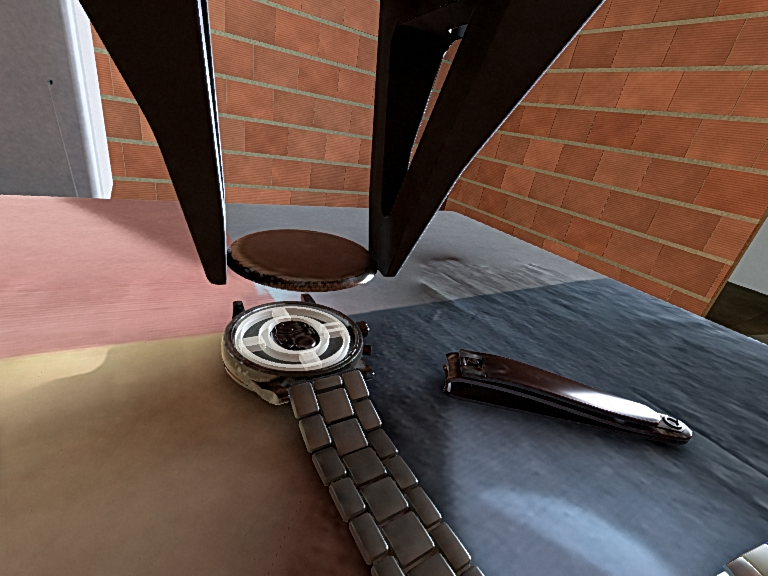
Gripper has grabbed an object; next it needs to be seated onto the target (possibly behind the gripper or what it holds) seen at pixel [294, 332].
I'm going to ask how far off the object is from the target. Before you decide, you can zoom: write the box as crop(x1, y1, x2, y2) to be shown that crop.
crop(90, 230, 420, 560)
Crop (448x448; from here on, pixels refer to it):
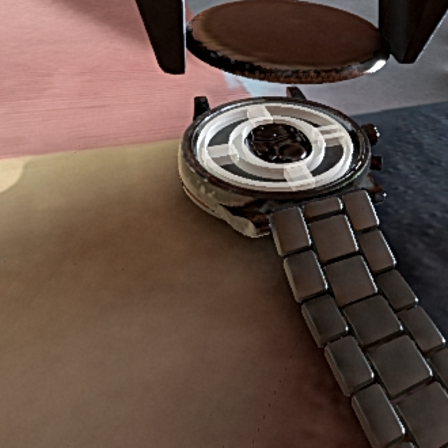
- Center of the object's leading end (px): (291, 40)
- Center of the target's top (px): (278, 138)
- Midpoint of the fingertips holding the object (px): (296, 56)
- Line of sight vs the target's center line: 57°
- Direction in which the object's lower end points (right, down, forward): [-0.16, 0.89, 0.43]
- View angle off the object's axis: 67°
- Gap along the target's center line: 29.5 mm
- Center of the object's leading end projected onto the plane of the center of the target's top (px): (281, 164)
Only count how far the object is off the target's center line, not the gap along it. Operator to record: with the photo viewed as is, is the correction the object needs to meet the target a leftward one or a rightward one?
Leftward
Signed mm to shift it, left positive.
1.1 mm
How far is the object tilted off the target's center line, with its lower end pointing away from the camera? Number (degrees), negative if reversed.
1
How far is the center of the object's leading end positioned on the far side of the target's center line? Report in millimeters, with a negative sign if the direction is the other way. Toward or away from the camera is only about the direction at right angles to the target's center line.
-10.3
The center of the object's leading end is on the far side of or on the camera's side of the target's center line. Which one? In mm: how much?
Camera's side, 10.3 mm
